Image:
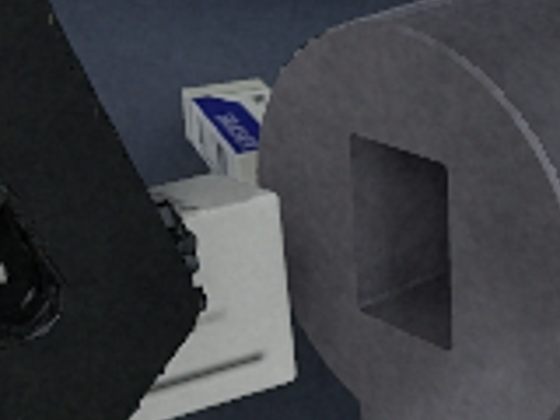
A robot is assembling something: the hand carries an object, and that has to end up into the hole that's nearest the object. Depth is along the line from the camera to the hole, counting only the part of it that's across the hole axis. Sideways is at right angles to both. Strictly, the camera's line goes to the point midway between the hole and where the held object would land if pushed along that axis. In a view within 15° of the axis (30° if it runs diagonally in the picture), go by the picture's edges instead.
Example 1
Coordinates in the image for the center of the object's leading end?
(256, 273)
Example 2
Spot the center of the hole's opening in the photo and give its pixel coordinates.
(400, 241)
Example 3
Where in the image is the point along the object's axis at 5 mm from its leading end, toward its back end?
(208, 286)
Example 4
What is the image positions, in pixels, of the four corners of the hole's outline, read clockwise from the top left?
(348, 132), (447, 164), (453, 353), (357, 309)
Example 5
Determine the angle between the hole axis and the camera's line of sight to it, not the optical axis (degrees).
50
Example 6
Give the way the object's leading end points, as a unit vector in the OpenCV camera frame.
[0.90, -0.18, 0.39]
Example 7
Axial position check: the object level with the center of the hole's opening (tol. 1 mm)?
no
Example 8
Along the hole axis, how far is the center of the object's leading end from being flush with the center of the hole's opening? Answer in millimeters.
19.8 mm
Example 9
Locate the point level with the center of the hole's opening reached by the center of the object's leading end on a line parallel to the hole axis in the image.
(415, 210)
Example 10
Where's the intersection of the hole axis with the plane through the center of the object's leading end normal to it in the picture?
(243, 304)
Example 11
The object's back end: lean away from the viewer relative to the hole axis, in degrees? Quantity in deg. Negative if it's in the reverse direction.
+6
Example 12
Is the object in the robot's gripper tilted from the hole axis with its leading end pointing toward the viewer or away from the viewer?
toward
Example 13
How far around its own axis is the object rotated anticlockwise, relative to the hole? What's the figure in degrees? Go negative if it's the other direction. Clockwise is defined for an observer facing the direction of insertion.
+6
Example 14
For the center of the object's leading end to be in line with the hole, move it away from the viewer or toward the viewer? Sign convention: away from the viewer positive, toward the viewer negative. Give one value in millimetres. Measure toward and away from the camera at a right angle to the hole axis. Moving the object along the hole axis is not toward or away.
+4.0
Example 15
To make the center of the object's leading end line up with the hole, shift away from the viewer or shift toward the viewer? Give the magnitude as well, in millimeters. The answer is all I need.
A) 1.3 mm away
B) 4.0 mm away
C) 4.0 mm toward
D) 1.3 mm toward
B
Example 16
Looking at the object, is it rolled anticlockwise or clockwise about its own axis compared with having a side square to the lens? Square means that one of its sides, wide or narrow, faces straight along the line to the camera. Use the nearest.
clockwise
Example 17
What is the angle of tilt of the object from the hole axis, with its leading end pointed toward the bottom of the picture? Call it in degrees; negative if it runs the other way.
+5
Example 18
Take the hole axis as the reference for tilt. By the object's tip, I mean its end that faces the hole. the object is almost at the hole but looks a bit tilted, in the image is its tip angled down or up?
its tip is angled down.
